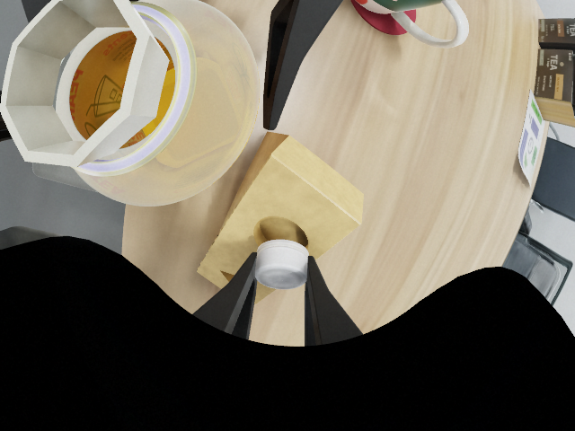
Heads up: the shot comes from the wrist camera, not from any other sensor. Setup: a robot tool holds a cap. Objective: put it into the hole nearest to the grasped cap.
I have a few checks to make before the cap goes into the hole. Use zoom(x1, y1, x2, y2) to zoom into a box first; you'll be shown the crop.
zoom(210, 200, 340, 330)
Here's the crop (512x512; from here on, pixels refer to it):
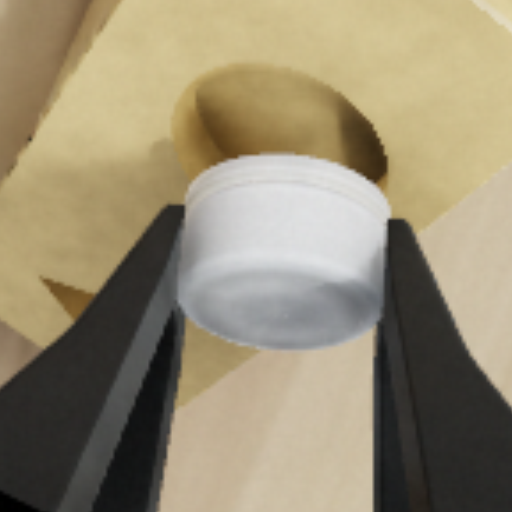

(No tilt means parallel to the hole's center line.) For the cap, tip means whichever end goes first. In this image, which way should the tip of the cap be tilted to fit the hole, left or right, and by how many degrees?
Right, 16 degrees

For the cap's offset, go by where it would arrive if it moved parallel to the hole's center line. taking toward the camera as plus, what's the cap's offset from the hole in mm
-3 mm

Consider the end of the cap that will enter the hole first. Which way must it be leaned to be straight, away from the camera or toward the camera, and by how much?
Away from the camera, 8°
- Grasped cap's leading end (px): (287, 214)
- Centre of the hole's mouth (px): (276, 156)
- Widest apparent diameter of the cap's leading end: 206 px
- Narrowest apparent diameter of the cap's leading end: 109 px
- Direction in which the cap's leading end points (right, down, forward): [0.06, -0.75, 0.66]
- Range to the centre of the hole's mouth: 14.5 cm
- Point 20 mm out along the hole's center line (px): (230, 250)
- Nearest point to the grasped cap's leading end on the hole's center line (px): (261, 188)
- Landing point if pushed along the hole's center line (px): (301, 182)
